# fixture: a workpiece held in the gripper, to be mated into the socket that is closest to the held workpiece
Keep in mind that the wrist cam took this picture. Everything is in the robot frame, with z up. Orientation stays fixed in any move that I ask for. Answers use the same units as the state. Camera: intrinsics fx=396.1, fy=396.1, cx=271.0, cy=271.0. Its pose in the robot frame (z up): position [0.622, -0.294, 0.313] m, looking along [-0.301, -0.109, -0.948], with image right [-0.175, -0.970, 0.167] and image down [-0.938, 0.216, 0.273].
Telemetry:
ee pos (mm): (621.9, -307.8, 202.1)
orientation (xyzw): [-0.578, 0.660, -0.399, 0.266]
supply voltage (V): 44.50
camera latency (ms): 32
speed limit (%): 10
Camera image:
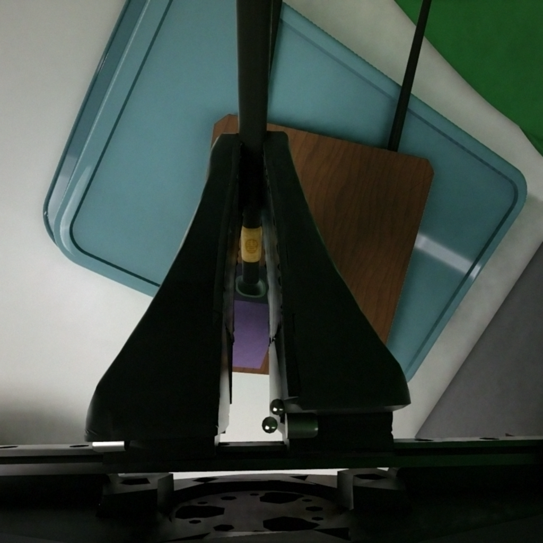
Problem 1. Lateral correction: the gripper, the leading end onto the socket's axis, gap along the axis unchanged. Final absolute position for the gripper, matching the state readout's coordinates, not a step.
(621.1, -307.9, 203.5)
